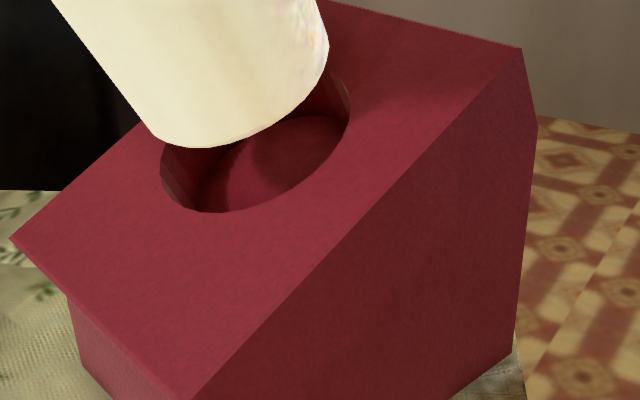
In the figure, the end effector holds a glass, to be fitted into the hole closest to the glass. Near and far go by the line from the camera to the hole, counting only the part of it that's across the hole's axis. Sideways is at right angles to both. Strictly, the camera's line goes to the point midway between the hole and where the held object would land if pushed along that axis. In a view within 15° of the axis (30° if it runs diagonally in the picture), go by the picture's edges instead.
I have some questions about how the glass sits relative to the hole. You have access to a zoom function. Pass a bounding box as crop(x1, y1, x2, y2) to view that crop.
crop(30, 0, 340, 310)
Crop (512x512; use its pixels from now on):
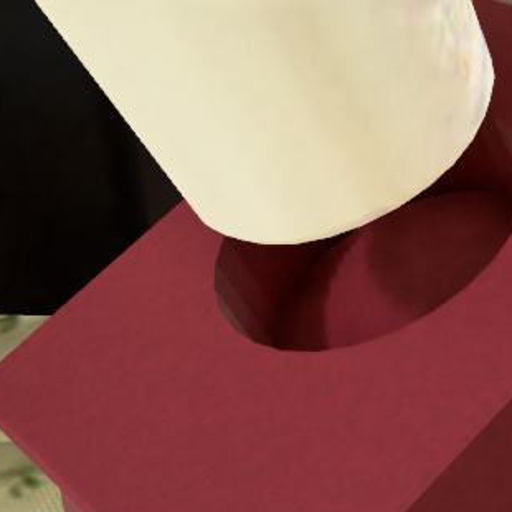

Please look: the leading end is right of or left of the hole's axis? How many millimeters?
Right, 3.5 mm

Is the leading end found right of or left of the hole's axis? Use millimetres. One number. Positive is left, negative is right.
-3.5

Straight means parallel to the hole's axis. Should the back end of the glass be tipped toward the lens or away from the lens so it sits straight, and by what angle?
Toward the lens, 2°

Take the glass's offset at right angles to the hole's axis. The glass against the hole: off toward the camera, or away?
away

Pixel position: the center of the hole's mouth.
(367, 219)

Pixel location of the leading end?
(345, 138)

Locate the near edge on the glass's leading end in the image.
(391, 216)

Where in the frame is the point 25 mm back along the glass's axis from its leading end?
(278, 13)

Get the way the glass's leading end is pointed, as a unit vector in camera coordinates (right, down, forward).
[0.35, 0.67, 0.66]

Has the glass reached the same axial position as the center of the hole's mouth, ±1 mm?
No

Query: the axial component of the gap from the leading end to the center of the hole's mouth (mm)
10.4 mm

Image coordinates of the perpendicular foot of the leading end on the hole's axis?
(341, 174)

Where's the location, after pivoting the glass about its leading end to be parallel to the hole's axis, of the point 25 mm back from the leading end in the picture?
(277, 16)

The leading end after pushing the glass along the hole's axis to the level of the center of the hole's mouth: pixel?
(370, 182)
